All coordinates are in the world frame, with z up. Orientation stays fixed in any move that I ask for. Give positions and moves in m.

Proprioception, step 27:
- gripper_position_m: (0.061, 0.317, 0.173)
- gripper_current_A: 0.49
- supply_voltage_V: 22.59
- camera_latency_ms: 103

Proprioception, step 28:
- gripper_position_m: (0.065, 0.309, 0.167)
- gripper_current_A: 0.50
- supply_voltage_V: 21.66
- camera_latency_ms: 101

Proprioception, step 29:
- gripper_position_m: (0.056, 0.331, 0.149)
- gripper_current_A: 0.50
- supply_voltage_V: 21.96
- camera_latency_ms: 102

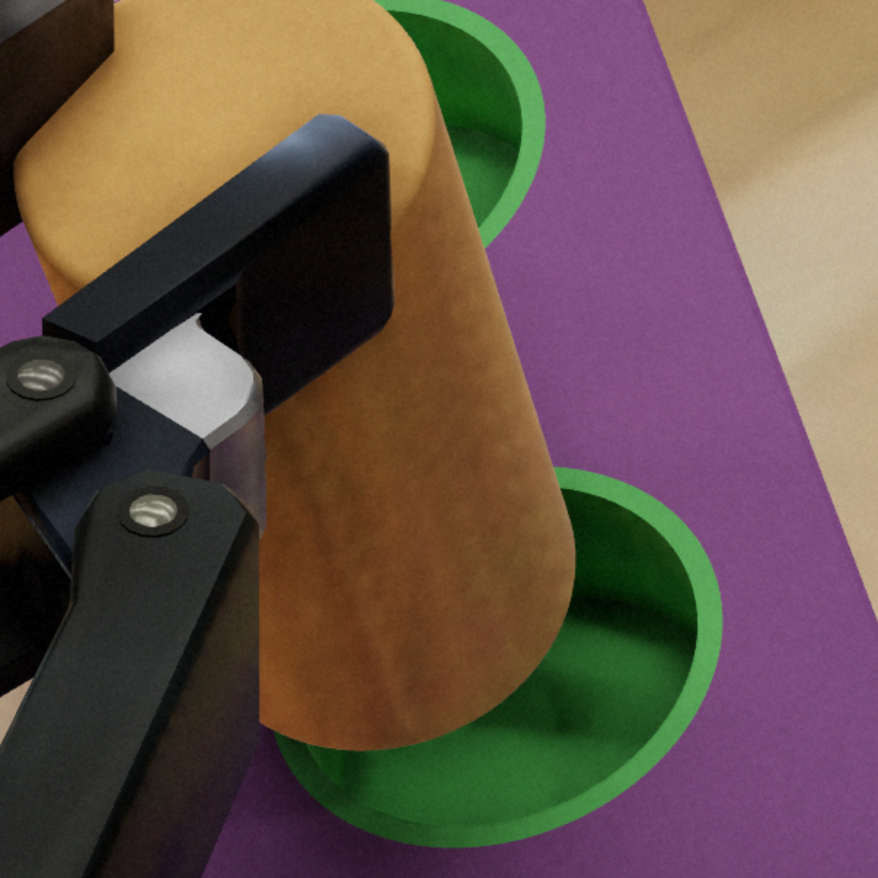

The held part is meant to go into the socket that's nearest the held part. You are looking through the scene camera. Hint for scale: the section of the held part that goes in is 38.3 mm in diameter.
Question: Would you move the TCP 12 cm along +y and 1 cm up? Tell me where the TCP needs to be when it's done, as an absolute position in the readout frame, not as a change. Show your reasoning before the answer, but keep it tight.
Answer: Now at (0.056, 0.331, 0.149)
Move by (0.000, 0.120, 0.010)
x: 0.056 + 0.000 = 0.056
y: 0.331 + 0.120 = 0.451
z: 0.149 + 0.010 = 0.159
So: (0.056, 0.451, 0.159)
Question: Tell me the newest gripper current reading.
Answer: 0.50 A
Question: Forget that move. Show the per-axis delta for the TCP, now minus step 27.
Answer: (-0.005, 0.014, -0.024)
